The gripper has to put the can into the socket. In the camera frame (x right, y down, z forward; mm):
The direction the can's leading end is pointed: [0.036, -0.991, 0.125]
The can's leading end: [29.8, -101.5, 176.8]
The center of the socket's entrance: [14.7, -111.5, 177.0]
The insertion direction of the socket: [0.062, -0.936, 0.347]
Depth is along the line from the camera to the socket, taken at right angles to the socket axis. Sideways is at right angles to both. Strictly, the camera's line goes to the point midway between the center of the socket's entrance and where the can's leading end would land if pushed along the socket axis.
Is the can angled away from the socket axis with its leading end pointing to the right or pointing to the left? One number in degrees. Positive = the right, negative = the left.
-0.2
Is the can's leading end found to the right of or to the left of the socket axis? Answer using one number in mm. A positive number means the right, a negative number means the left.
15
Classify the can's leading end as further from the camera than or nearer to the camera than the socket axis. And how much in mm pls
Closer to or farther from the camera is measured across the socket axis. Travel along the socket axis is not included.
Further, 5 mm
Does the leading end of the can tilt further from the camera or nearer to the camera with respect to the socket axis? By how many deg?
Nearer, 13.2°
